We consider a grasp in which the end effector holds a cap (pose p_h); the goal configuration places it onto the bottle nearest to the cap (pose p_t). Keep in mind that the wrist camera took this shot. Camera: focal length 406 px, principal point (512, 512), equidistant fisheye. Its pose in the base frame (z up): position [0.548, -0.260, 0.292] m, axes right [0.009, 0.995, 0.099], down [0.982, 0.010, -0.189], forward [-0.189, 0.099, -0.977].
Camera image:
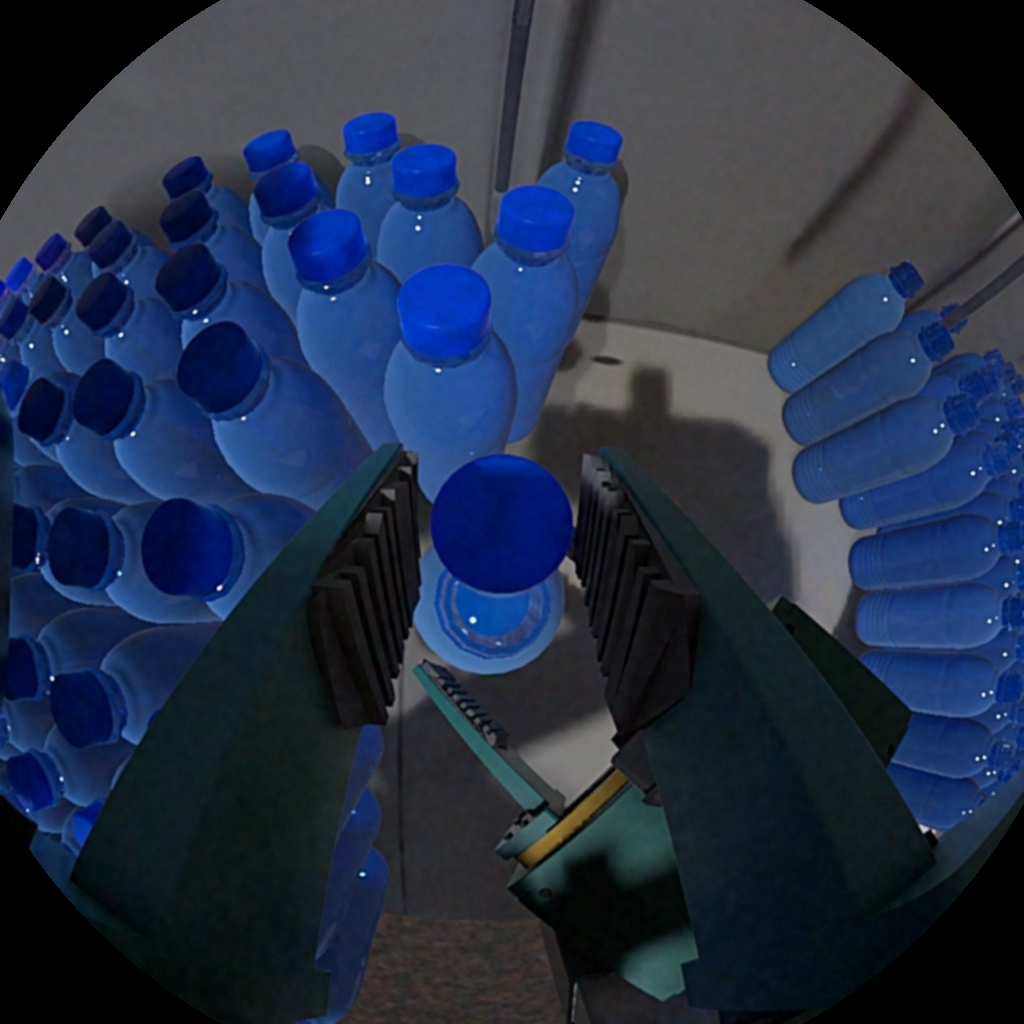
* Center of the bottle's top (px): (497, 602)
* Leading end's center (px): (501, 532)
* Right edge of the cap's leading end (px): (566, 532)
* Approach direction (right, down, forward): [-0.10, 0.19, 0.98]
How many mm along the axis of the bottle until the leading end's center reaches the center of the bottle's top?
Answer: Unclear when looking along the axis: about 0 to 5 mm. A look from the side would settle it.
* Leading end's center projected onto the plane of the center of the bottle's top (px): (500, 534)
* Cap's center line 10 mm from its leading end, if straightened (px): (505, 525)
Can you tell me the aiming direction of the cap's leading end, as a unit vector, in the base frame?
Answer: [0.04, 0.07, -1.00]
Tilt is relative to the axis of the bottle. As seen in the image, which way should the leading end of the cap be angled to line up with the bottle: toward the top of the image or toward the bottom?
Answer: top
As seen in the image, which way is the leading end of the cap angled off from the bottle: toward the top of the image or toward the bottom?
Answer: bottom
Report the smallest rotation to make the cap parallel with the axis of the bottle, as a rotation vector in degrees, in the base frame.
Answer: [-4, 3, 0]
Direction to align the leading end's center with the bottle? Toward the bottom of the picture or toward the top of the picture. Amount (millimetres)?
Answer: 15.5 mm down
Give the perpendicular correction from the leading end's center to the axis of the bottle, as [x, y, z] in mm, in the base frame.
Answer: [15.5, -0.8, 0.0]
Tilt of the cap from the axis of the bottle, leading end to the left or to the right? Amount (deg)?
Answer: 4° right
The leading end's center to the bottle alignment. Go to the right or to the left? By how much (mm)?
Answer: 0.7 mm left
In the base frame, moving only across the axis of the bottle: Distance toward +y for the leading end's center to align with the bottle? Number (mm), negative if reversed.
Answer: -0.8
